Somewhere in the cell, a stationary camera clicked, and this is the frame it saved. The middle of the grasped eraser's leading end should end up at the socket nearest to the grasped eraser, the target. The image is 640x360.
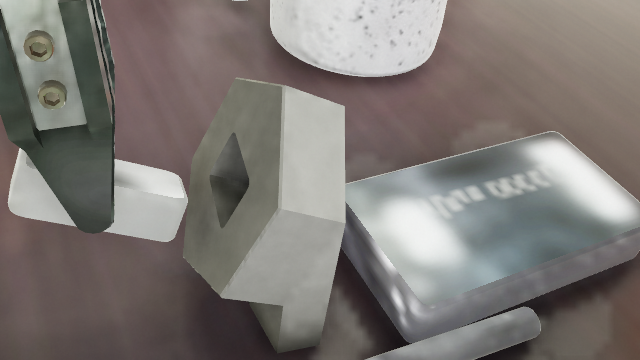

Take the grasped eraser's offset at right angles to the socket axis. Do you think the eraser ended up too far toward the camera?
No
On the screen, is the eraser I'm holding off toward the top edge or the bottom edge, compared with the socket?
bottom
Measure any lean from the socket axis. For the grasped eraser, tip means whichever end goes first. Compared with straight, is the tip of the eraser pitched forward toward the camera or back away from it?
The tip is pitched forward toward the camera.
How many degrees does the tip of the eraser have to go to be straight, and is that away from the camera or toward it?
4°, away from the camera
